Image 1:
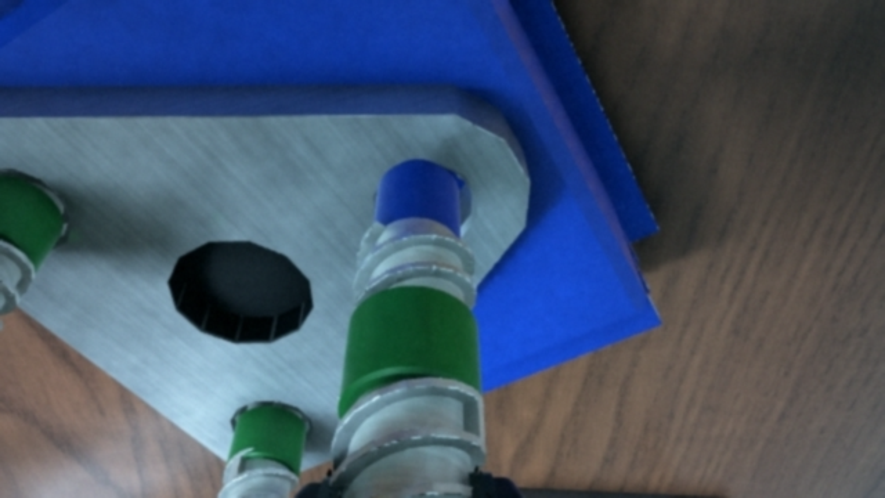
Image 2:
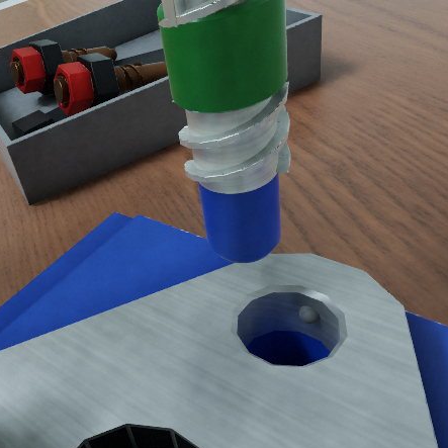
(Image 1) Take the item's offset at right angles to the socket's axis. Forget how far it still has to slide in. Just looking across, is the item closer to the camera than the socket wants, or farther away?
closer
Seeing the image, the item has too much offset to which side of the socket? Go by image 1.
The left
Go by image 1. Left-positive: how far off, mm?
1.4 mm
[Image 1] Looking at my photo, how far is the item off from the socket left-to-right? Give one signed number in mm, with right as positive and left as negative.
-1.4 mm
